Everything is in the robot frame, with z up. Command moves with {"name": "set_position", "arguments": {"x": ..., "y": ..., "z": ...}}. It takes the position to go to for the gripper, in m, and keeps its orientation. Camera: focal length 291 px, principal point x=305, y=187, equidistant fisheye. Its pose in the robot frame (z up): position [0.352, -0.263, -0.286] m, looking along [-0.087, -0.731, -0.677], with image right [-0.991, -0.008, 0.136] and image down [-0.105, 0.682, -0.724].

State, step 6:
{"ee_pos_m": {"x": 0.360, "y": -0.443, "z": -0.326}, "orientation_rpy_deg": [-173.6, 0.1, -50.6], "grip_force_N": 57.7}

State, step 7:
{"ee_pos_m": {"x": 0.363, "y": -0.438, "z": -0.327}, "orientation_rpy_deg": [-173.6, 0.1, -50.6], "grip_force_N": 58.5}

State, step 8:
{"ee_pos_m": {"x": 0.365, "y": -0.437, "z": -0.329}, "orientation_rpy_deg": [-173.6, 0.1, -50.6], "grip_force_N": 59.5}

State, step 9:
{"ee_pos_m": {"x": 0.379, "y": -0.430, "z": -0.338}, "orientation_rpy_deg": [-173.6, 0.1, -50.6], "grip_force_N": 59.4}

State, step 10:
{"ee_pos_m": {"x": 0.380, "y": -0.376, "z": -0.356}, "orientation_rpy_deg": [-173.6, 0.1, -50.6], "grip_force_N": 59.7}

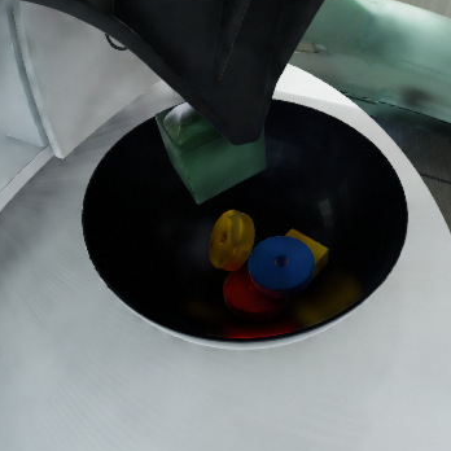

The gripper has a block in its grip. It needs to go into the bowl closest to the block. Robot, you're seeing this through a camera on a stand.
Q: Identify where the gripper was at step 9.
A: {"x": 0.379, "y": -0.430, "z": -0.338}
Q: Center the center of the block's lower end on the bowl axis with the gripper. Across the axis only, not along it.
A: {"name": "set_position", "arguments": {"x": 0.366, "y": -0.378, "z": -0.356}}
